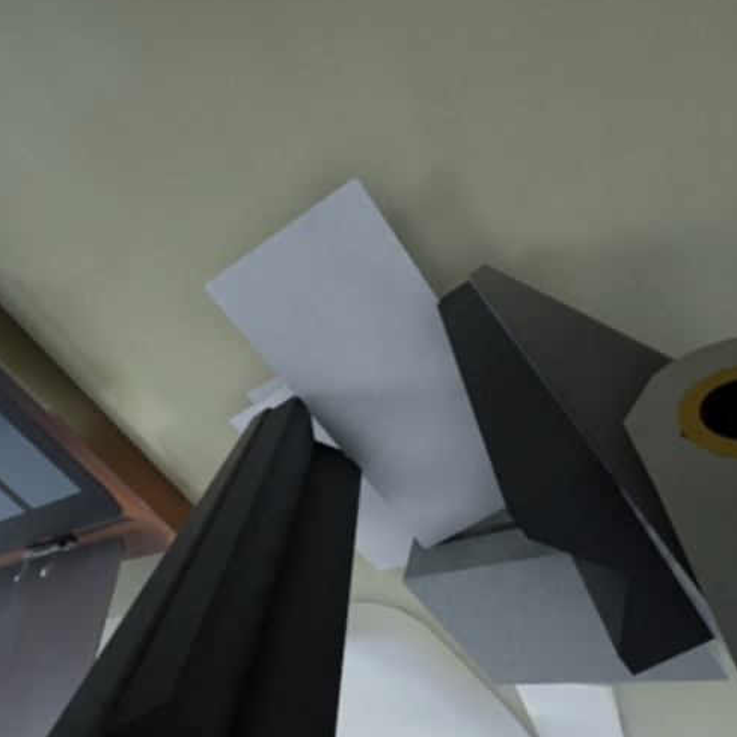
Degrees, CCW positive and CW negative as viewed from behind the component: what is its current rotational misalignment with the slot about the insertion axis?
18.8°
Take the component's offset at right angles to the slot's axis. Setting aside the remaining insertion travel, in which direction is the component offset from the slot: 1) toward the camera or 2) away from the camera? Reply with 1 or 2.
2
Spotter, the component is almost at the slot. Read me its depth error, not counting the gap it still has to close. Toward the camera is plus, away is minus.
-2.5 mm
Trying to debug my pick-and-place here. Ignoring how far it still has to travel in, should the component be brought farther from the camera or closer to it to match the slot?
Closer
